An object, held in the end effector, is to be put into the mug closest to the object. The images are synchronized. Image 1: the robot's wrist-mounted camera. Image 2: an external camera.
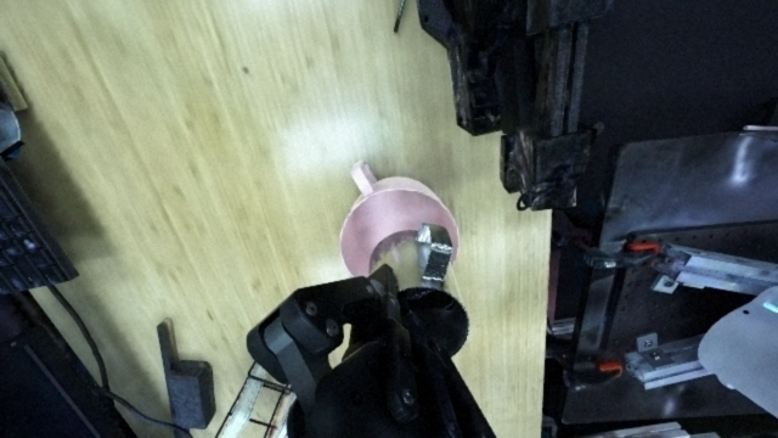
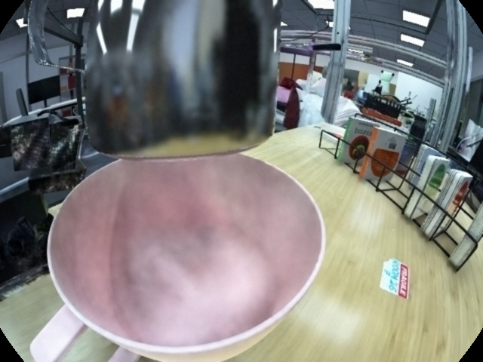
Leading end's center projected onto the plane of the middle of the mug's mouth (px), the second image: (183, 186)
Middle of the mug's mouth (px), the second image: (179, 197)
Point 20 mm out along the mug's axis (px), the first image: (400, 256)
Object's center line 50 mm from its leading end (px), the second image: (186, 7)
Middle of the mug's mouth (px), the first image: (399, 246)

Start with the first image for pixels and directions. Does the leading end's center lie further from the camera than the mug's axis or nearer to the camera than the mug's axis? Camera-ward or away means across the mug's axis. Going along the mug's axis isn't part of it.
Further
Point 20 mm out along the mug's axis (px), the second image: (176, 155)

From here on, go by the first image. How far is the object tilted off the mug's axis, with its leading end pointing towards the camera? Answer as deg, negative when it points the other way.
0

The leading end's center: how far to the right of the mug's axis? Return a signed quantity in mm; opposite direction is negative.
7.0

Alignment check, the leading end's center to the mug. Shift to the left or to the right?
Left
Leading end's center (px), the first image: (408, 265)
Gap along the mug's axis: 29.2 mm
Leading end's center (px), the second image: (181, 126)
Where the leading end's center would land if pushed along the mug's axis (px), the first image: (406, 251)
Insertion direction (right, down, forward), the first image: [-0.01, -0.35, 0.94]
